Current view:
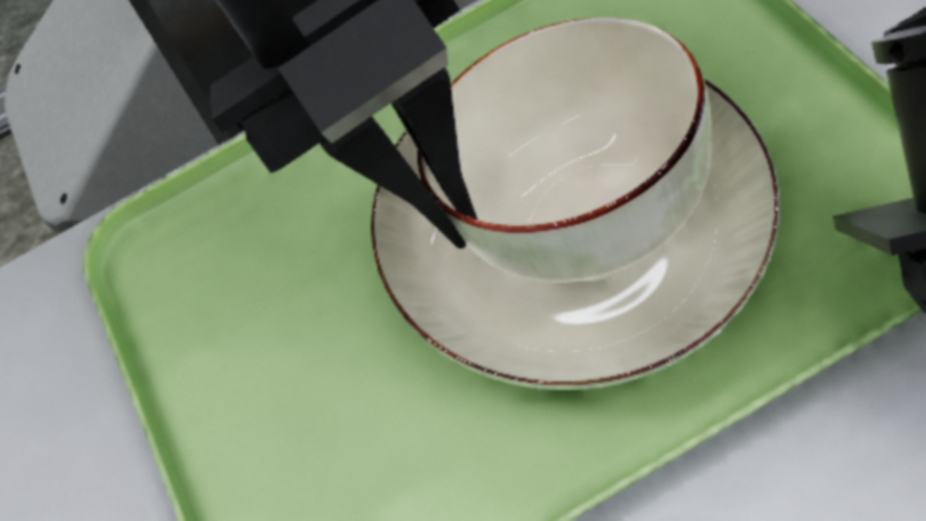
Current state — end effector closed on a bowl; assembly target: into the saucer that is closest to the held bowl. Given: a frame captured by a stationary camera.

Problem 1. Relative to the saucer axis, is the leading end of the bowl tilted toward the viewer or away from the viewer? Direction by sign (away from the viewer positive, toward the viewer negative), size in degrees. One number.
-11
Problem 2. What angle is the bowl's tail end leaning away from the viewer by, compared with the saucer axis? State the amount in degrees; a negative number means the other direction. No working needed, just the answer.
11
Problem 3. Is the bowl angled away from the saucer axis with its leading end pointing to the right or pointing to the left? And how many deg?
Right, 9 deg
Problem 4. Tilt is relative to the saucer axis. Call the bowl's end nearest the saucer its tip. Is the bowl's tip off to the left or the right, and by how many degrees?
The right, 9°
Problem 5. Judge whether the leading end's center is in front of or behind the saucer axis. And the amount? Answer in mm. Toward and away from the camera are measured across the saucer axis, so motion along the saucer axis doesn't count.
In front, 22 mm
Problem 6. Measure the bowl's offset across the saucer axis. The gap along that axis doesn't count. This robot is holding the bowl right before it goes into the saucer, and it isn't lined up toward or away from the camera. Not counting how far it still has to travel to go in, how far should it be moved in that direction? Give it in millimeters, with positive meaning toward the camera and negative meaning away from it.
-22 mm
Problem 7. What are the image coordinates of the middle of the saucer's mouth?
[565, 199]
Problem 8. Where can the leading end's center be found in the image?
[598, 227]
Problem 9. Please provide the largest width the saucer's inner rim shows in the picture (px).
399 px
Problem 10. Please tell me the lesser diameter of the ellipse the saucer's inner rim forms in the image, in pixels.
328 px
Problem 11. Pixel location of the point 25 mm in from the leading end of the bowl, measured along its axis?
[583, 189]
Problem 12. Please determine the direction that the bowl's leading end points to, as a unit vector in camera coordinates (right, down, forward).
[0.40, 0.64, 0.66]
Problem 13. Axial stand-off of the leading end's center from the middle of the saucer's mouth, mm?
8 mm
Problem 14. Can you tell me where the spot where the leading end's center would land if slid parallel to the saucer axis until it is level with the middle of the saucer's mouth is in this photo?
[600, 237]
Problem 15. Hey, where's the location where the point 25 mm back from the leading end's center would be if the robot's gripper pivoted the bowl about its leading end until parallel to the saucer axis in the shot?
[594, 196]
